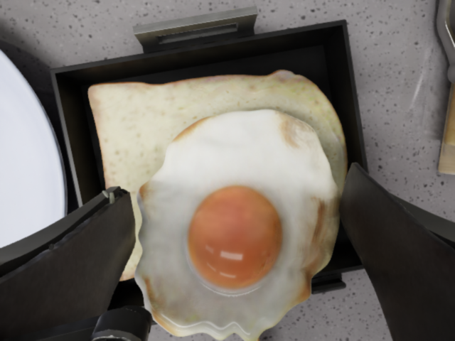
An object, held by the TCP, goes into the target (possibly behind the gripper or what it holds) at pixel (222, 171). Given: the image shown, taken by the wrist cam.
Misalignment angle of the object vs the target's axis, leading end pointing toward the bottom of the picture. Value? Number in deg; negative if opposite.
18

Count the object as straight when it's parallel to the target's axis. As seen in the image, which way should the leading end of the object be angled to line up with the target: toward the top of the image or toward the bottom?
top

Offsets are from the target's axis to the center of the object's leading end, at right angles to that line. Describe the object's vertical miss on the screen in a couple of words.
Too far down

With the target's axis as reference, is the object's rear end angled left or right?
left

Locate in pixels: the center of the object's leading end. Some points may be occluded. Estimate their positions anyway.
[237, 215]

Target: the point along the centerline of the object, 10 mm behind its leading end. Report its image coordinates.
[235, 212]

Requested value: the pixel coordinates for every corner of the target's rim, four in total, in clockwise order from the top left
[54, 72], [342, 24], [378, 262], [104, 314]

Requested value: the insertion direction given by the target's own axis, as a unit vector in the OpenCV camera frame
[-0.03, -0.06, 1.00]

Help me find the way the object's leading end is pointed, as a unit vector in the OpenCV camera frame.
[0.11, 0.26, 0.96]

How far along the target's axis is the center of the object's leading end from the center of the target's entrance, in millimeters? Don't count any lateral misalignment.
Can't tell exactly from nearly end-on: roughly 20 to 36 mm. A look from the side would help.

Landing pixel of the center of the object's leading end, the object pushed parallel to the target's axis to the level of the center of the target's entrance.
[234, 204]

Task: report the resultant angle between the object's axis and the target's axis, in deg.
20°
